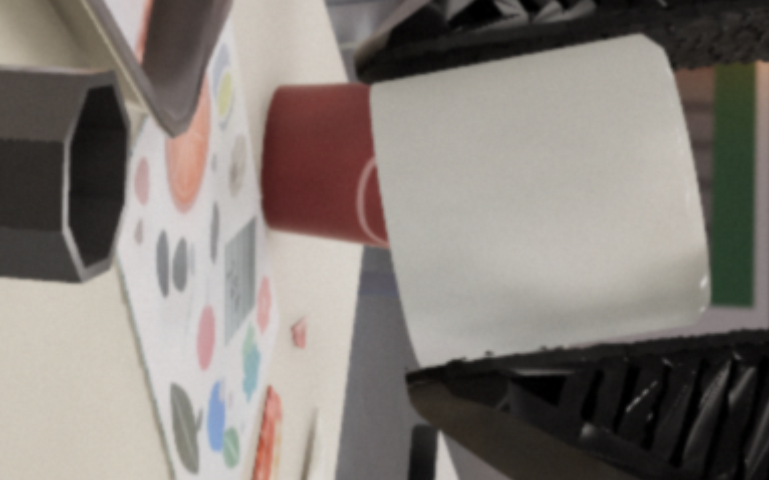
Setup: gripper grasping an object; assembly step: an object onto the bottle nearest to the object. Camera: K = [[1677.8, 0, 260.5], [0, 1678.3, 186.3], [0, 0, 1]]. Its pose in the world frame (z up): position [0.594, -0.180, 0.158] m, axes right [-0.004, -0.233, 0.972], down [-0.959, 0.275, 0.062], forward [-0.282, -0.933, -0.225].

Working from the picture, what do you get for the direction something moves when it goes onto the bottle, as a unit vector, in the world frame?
[0.00, 0.00, -1.00]
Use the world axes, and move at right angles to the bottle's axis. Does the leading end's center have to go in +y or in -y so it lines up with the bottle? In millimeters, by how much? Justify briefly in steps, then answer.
Move down in the image ≈ -2.9 mm, along [-0.95, 0.30, 0.00]
Move away from the camera ≈ 0.5 mm, along [-0.30, -0.95, 0.00]
y: -2.9 × 0.3 + 0.5 × -0.95 = -1.3 mm
=> -y, 1.3 mm
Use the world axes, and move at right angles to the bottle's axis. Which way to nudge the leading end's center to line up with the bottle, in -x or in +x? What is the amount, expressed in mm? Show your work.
Move down in the image ≈ -2.9 mm, along [-0.95, 0.30, 0.00]
Move away from the camera ≈ 0.5 mm, along [-0.30, -0.95, 0.00]
x: -2.9 × -0.95 + 0.5 × -0.3 = 2.6 mm
=> +x, 2.6 mm
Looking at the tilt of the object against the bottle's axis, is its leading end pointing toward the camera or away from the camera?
toward
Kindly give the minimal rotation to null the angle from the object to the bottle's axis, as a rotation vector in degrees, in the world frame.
[-8, -12, 0]
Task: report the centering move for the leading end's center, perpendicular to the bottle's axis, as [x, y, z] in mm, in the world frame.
[2.6, -1.3, 0.0]
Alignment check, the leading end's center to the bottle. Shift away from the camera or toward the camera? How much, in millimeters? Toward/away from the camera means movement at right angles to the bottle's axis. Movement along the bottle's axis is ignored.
away, 0.5 mm
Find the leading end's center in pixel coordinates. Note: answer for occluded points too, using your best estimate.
(398, 225)
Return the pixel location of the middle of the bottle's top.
(98, 175)
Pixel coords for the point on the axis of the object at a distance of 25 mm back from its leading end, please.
(667, 178)
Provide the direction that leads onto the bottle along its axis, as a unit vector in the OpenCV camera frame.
[-0.97, -0.06, 0.22]
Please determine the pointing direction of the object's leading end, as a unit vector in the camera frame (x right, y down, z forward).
[-0.97, 0.18, 0.15]
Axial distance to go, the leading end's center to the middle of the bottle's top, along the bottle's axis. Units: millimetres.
30.0 mm
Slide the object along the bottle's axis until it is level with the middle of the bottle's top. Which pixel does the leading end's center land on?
(95, 205)
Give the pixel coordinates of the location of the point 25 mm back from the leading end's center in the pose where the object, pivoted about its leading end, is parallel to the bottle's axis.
(672, 244)
